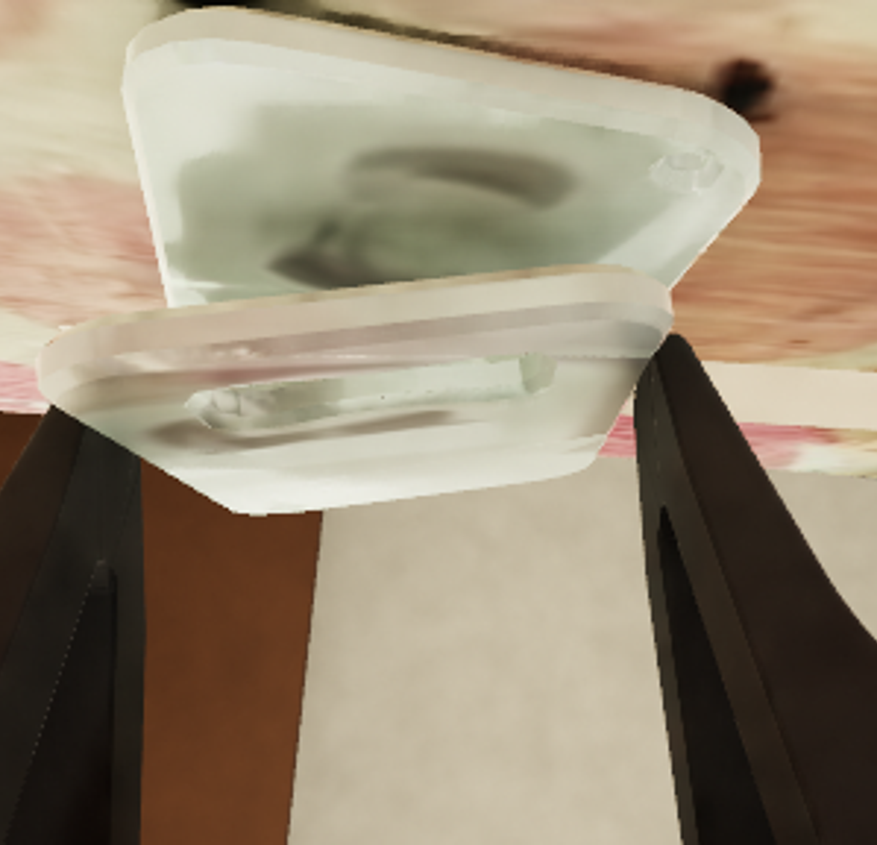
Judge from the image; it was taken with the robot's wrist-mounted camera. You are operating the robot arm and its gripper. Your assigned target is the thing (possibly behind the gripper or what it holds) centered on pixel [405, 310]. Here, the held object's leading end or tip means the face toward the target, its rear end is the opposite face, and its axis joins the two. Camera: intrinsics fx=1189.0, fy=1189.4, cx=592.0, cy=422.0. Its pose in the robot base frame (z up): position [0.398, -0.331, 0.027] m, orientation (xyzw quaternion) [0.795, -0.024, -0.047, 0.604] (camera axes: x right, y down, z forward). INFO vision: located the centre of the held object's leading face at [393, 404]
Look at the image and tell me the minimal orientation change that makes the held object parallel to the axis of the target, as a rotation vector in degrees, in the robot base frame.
[-6, -10, 0]
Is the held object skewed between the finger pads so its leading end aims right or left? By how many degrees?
4° left
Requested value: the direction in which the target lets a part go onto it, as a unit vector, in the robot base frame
[0.00, 0.00, -1.00]
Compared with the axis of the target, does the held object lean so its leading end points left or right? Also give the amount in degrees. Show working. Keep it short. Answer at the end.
Leading end at [393, 404]
10 mm back along its center line: [404, 497]
If it were straight, that would be at [384, 497]
The difference has a component of 19.4 px right
At about 9.73 px/mm, that's 19.4 / 9.73 = 2.0 mm
Its rear end leans asin(2.0 / 10) = 12° that way, so its leading end points left
Final answer: 12° left
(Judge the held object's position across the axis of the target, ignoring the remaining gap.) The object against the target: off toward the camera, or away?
away
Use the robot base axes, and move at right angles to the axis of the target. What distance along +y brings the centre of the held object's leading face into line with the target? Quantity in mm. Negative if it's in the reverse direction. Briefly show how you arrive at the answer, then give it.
Move right ≈ 0.3 mm, along [0.96, -0.28, 0.00]
Move farther from the camera ≈ -6.2 mm, along [-0.28, -0.96, 0.00]
y: 0.3 × -0.28 + -6.2 × -0.96 = 5.9 mm
Final answer: 5.9
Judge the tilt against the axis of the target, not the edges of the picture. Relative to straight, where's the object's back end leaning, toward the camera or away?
It's leaning away from the camera.
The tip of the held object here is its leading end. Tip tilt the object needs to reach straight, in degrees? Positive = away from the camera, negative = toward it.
+3°
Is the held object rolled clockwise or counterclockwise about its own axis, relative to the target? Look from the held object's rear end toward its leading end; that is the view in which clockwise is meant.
counterclockwise
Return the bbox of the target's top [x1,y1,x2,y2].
[89, 45, 795, 433]
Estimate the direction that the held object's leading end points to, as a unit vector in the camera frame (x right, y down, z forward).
[-0.14, -0.97, 0.18]
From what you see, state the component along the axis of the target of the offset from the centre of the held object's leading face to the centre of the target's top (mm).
8.4
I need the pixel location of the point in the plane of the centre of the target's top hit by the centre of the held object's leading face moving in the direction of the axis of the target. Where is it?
[400, 329]
